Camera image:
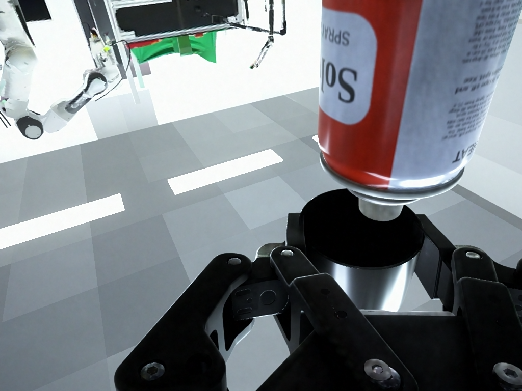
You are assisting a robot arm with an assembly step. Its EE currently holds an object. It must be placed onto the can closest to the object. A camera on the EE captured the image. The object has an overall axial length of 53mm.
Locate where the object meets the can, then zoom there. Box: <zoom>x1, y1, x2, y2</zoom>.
<zoom>290, 160, 470, 340</zoom>
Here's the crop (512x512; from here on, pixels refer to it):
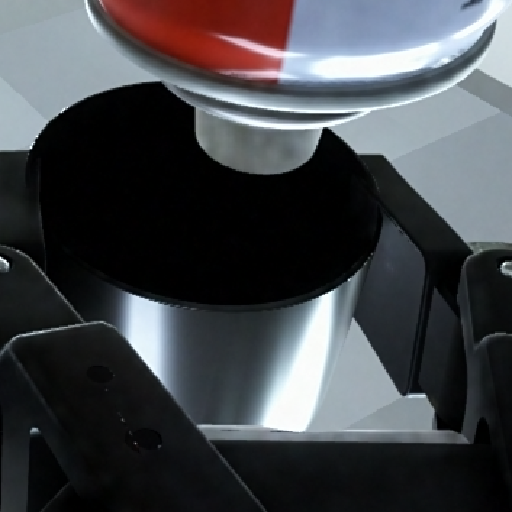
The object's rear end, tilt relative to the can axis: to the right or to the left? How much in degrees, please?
left, 1 degree
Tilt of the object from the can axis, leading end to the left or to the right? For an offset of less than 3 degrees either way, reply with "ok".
ok
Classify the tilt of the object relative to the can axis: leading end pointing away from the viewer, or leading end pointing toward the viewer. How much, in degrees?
0 degrees
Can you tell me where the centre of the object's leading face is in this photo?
(197, 178)
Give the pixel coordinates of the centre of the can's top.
(254, 140)
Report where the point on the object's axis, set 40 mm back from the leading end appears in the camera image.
(170, 349)
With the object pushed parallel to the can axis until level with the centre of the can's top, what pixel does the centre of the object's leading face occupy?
(203, 133)
